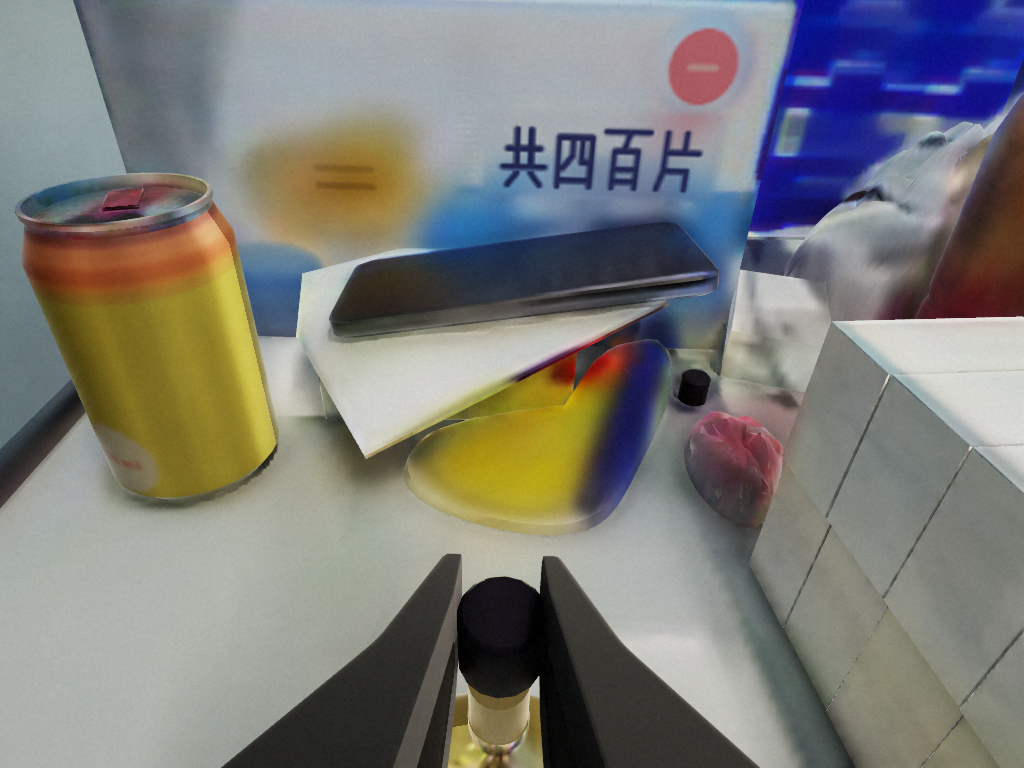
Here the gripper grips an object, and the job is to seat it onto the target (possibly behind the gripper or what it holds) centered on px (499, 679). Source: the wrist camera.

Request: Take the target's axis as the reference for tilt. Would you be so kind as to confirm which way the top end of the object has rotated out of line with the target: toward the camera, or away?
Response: Toward

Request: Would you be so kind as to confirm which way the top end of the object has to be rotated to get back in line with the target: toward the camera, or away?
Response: Away

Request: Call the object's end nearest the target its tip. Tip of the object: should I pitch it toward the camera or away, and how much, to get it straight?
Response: Toward, 3°
